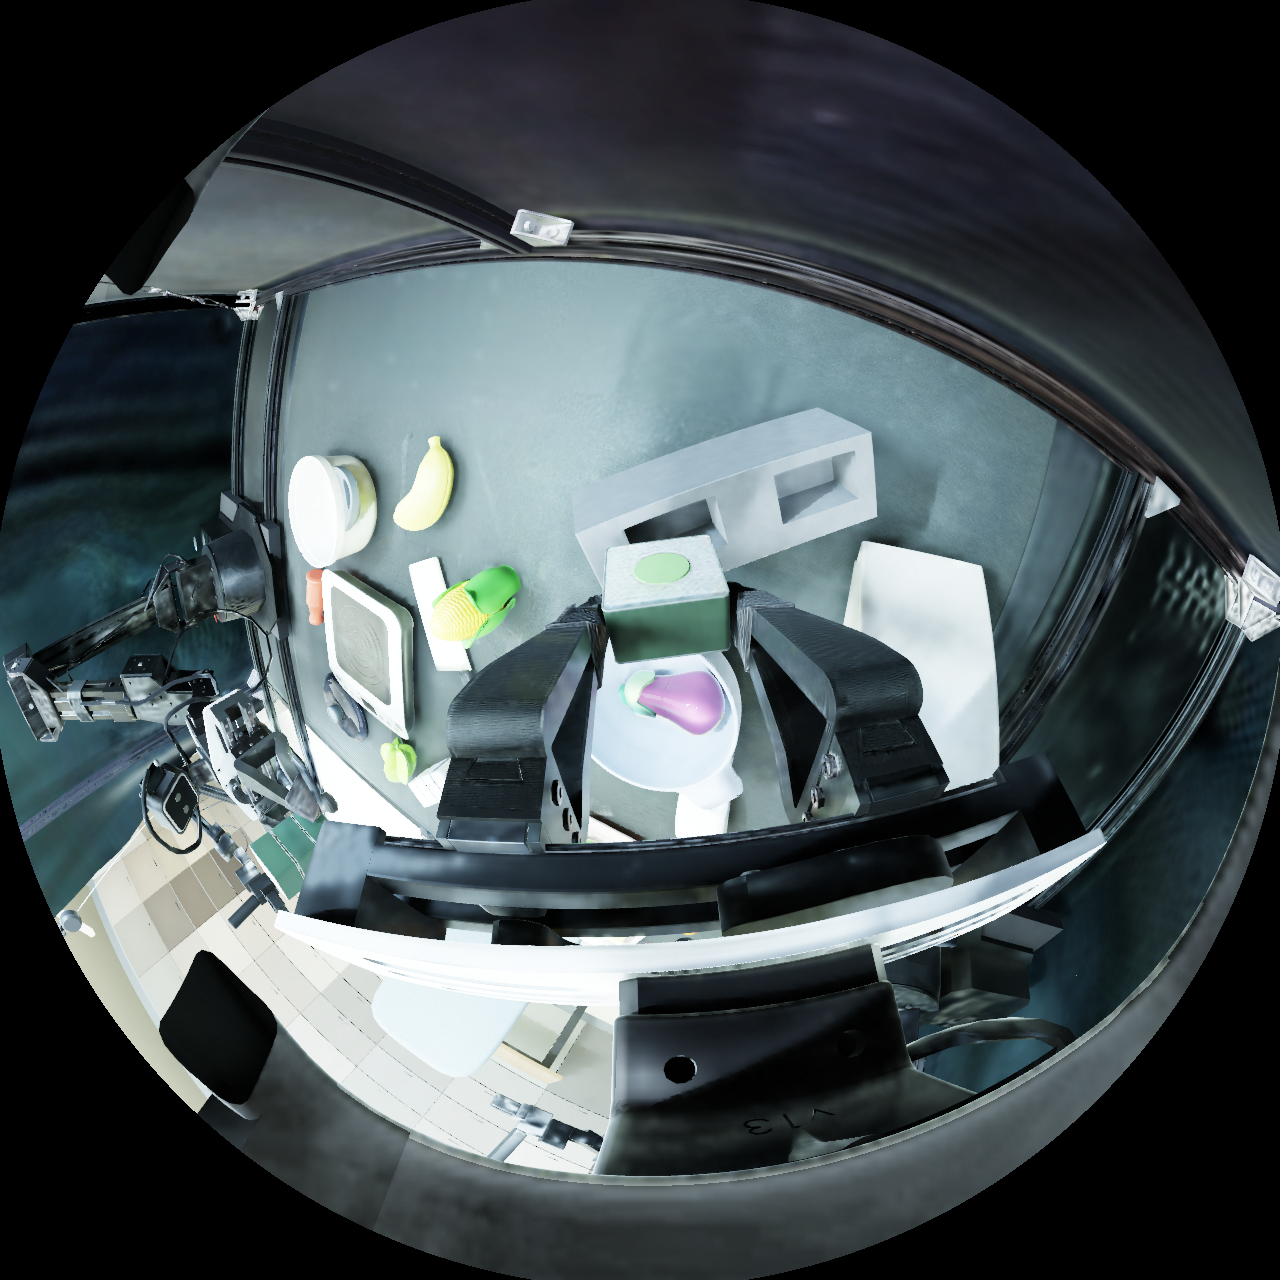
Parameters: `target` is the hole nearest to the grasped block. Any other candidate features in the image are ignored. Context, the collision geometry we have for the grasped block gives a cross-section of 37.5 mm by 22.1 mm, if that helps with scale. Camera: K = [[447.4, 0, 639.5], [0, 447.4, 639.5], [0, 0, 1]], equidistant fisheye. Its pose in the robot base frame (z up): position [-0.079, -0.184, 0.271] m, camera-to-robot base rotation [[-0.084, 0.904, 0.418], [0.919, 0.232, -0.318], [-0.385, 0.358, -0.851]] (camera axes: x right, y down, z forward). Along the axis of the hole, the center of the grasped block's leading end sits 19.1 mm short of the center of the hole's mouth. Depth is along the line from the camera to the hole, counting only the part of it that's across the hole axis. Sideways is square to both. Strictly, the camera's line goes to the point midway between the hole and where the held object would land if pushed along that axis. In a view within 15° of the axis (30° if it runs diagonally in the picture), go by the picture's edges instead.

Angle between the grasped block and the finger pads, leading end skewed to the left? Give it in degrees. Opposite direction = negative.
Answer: 0
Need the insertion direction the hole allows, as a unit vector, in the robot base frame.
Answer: [-0.24, -0.53, -0.81]
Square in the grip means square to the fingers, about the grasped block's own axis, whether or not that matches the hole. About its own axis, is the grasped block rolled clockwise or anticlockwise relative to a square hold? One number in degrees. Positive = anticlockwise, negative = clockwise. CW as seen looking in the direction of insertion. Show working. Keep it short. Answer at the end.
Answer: Across its leading end, its midline runs from [611, 572] to [711, 559]
Square in the fingers, that would run from [610, 569] to [711, 562]
So it's rolled about 5° anticlockwise
Answer: 5
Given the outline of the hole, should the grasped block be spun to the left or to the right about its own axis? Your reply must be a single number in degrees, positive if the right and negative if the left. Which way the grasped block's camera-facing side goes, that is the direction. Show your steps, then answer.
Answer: Across its leading end, its midline runs from [611, 572] to [711, 559]
Matched to the hole, that would run from [614, 580] to [710, 551]
So it's rolled about 11° to the right
Answer: -11
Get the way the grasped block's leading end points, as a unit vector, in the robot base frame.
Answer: [-0.27, -0.42, -0.87]
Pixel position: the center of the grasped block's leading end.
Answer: [661, 565]
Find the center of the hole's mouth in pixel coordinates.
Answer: [676, 537]
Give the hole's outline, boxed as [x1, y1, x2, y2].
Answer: [620, 495, 728, 577]
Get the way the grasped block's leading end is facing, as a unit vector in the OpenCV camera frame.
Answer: [-0.03, -0.65, 0.76]
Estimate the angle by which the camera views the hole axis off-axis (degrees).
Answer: 30
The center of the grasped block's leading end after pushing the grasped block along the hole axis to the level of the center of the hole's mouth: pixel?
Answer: [652, 542]
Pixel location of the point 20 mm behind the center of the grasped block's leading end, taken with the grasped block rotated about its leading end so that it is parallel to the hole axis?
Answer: [673, 595]
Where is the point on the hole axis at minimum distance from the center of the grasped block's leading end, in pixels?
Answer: [688, 560]
